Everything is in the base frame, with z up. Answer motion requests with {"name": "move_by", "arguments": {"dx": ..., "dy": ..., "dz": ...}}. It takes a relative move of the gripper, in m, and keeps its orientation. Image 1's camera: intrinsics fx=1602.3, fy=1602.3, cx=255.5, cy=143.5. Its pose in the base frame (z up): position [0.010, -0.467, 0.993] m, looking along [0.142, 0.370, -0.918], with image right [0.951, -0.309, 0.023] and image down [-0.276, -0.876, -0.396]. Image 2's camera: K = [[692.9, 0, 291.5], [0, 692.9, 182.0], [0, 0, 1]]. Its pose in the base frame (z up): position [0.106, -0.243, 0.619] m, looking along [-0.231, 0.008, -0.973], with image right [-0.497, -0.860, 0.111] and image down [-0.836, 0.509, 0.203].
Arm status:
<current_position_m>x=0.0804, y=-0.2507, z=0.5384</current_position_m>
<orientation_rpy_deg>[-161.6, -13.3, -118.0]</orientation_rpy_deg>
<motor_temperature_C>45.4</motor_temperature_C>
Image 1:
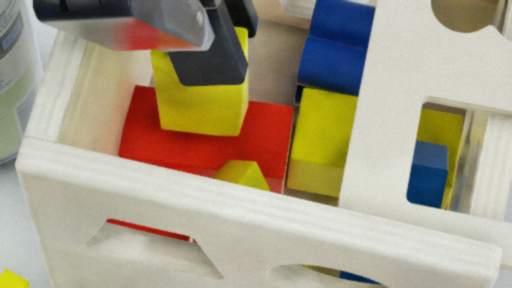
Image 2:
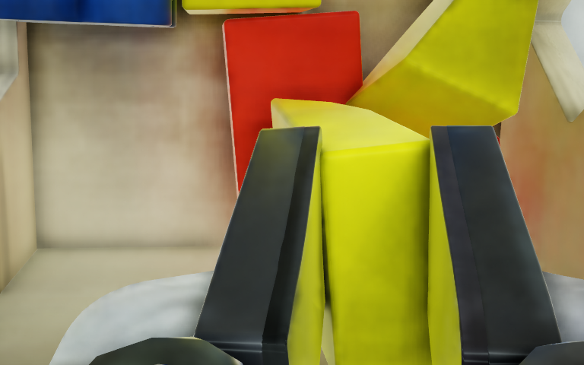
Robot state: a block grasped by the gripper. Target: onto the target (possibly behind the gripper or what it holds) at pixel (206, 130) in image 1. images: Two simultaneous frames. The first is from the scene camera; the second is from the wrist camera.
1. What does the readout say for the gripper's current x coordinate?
0.0804 m

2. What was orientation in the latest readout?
[-161.6, -13.3, -118.0]

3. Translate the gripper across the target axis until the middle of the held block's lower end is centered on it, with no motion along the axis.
{"name": "move_by", "arguments": {"dx": 0.0006, "dy": -0.0001, "dz": 0.0000}}
